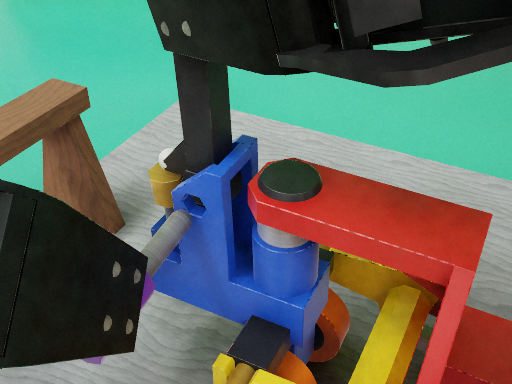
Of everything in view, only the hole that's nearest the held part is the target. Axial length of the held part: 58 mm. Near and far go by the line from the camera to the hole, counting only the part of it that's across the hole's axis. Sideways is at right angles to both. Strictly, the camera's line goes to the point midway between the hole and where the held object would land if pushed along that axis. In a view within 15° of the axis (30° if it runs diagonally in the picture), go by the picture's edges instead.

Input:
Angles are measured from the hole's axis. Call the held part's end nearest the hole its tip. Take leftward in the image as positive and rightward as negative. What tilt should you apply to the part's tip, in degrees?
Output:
-4°
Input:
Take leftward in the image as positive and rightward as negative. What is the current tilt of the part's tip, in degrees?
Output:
4°
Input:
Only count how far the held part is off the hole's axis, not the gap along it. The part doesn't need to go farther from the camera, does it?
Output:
No, it doesn't.
